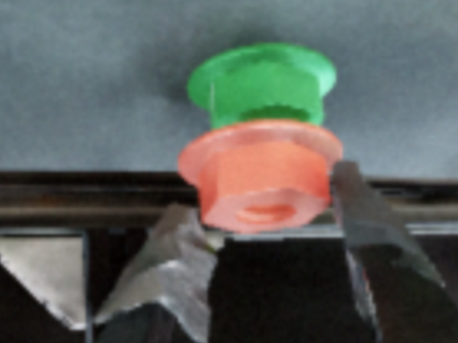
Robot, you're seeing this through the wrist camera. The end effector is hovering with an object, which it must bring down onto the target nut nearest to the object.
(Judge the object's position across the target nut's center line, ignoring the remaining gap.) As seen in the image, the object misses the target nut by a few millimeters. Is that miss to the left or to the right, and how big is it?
To the left, 2 mm
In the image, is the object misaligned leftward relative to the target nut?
Yes
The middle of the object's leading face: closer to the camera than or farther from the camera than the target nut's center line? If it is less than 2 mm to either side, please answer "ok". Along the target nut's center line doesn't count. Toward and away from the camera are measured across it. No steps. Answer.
closer
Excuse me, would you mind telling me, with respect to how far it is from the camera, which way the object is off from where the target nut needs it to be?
Too near the camera
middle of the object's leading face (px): (259, 156)
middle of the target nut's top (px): (266, 130)
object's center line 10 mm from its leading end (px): (264, 201)
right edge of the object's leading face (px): (341, 148)
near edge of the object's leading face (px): (255, 118)
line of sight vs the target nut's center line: 68 degrees
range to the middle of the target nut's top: 13.4 cm
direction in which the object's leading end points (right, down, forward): [-0.11, -0.94, 0.33]
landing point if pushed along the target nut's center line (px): (256, 120)
